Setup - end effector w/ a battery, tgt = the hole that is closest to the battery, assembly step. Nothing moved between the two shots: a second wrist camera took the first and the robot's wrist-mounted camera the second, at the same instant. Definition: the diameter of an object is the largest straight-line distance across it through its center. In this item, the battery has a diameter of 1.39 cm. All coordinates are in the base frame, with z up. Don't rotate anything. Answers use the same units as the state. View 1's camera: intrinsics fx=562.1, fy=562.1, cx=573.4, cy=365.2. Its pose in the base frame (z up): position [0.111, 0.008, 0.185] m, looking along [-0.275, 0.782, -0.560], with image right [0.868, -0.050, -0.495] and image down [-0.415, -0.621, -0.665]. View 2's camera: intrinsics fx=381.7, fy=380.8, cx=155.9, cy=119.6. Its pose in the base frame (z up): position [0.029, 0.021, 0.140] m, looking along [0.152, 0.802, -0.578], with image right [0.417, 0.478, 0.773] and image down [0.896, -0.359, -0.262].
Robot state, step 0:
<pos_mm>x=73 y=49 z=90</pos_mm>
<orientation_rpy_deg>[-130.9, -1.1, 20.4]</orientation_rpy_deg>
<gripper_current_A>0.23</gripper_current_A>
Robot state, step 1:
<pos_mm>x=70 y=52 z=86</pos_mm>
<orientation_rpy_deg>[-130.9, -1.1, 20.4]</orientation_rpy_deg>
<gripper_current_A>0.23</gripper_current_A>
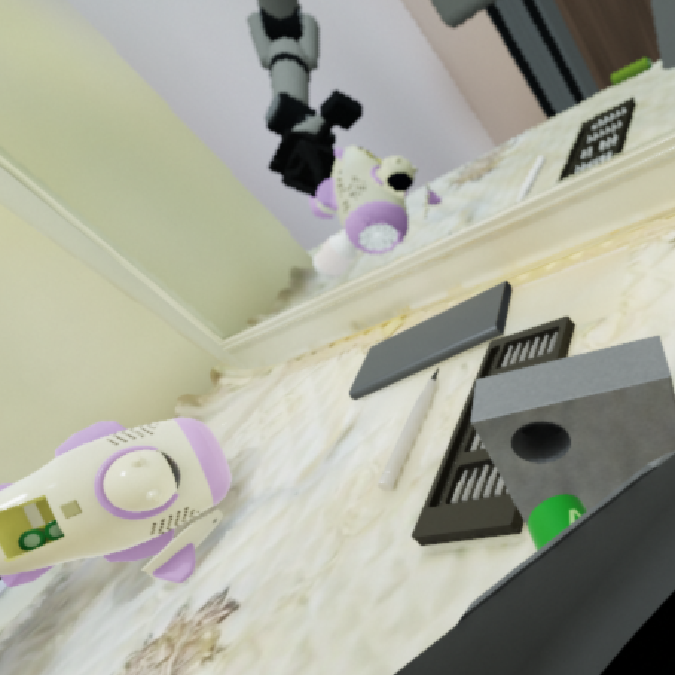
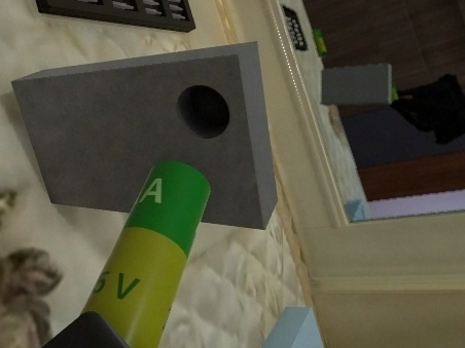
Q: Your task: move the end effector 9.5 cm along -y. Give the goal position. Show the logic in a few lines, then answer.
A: Now at x=70 y=52 z=86
Move by x=0 y=-95 z=0
x: 70 + 0 = 70
y: 52 - 95 = -43
z: 86 + 0 = 86
=> x=70 y=-43 z=86
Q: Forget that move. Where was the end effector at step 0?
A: x=73 y=49 z=90
